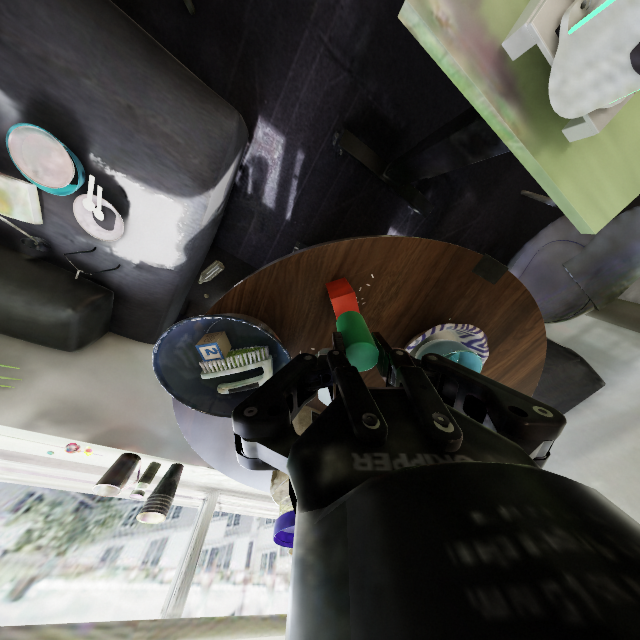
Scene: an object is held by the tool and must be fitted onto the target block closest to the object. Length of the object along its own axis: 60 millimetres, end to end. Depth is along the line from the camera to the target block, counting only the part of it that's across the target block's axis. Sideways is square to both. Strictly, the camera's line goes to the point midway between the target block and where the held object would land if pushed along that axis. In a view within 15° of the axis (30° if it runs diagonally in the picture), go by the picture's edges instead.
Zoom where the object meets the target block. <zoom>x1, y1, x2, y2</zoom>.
<zoom>290, 260, 410, 380</zoom>
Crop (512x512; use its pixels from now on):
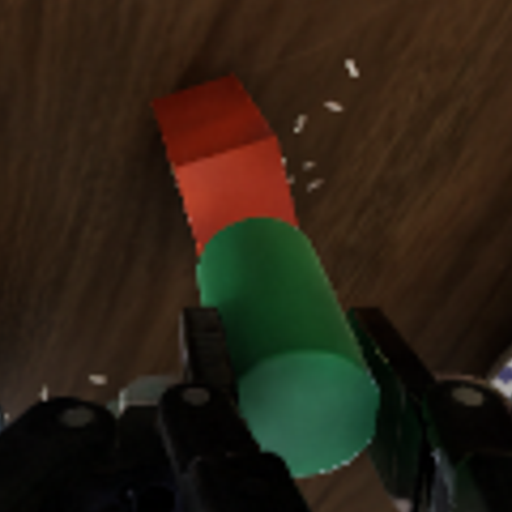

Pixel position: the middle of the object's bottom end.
(256, 268)

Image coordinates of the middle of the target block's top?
(237, 199)

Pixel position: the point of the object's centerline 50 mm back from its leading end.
(292, 389)

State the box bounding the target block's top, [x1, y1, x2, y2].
[172, 135, 299, 258]

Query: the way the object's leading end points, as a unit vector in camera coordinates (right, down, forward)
[0.00, -0.45, 0.89]

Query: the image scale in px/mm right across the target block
3.7

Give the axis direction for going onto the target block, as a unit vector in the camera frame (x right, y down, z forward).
[-0.07, -0.47, 0.88]

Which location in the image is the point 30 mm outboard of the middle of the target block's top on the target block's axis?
(261, 249)

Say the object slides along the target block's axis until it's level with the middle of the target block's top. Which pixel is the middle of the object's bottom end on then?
(234, 218)

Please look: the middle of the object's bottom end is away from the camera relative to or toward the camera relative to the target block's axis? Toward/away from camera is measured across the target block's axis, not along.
away

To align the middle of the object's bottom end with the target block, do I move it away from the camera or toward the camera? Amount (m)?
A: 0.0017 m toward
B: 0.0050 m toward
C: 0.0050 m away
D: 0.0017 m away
B

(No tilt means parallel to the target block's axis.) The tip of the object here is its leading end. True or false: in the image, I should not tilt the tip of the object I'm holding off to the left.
False

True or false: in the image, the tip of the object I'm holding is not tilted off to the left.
True
